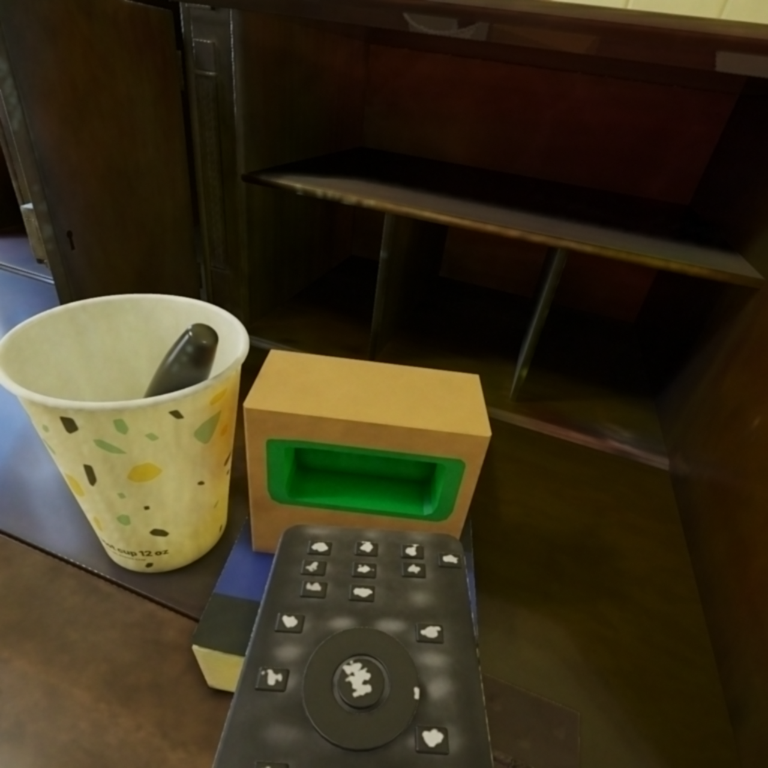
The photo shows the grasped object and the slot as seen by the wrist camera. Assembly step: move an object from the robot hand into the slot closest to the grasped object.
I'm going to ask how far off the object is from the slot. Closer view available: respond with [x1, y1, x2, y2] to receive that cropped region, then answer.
[220, 318, 670, 768]
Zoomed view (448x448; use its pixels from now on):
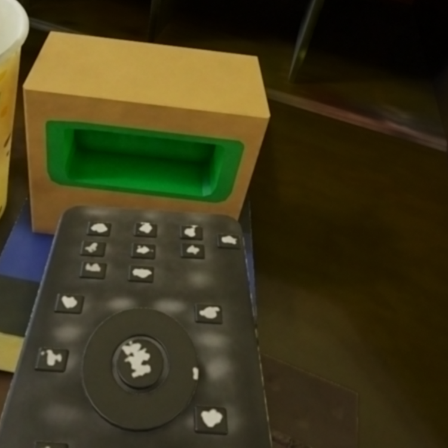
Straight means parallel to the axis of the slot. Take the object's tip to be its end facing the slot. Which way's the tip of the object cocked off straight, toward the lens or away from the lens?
Away
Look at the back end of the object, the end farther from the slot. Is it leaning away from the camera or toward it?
Toward it
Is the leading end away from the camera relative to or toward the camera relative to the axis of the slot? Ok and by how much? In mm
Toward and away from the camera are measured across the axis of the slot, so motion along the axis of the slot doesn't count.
0 mm
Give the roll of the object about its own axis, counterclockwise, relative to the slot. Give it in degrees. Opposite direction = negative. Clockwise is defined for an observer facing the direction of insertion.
+4
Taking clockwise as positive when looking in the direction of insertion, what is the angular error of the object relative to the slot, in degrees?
-4°
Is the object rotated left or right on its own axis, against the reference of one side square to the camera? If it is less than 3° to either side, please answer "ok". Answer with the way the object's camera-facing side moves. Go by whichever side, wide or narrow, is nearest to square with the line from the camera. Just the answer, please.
ok
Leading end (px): x=150, y=233
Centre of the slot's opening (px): x=142, y=163
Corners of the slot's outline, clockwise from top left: x=63, y=126, x=226, y=145, x=213, y=197, x=64, y=180
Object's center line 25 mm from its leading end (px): x=145, y=302
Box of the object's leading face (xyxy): [70, 202, 234, 261]
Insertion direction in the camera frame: [0.05, -0.55, 0.83]
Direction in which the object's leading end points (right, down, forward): [0.04, -0.49, 0.87]
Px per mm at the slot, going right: 2.6
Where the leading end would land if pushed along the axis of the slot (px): x=156, y=165
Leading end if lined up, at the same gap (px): x=133, y=230
